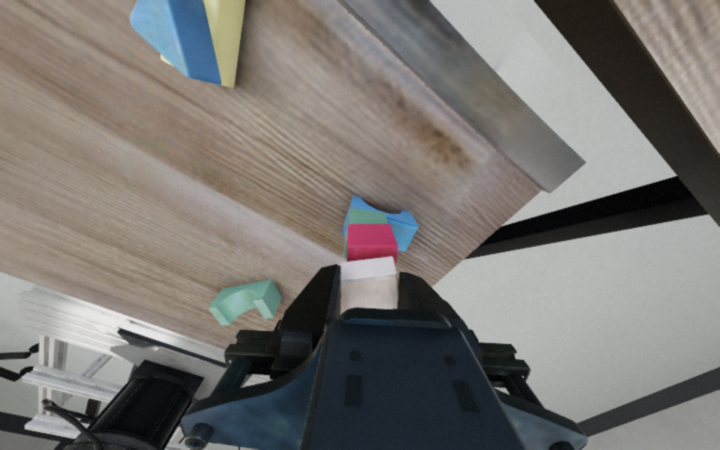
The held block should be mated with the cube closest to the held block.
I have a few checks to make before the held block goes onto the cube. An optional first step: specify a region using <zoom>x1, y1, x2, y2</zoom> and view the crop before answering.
<zoom>330, 220, 440, 330</zoom>
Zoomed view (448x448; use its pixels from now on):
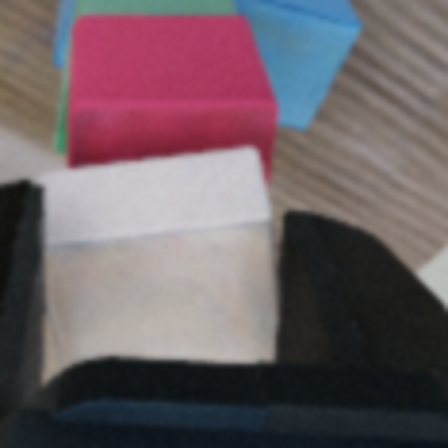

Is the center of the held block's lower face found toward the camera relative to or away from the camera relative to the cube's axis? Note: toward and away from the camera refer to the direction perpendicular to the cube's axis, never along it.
away

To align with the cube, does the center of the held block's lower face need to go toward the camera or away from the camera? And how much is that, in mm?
toward, 5 mm

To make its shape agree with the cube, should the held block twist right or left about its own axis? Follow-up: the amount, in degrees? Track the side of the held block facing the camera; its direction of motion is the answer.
right, 10 degrees

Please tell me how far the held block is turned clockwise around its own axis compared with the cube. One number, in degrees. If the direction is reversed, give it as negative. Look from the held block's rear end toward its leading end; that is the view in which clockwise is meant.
-10

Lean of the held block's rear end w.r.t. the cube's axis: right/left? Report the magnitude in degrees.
left, 1 degree

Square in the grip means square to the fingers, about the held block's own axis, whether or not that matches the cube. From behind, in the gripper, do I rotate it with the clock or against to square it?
with

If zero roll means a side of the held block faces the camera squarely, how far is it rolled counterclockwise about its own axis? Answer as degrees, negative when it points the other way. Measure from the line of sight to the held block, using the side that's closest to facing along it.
6
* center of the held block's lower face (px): [160, 235]
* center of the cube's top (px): [168, 193]
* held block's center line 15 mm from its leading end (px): [164, 317]
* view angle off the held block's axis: 43 degrees
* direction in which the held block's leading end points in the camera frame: [0.00, -0.49, 0.87]
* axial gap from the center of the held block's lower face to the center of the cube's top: 4 mm
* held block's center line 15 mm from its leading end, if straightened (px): [165, 315]
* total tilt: 2 degrees
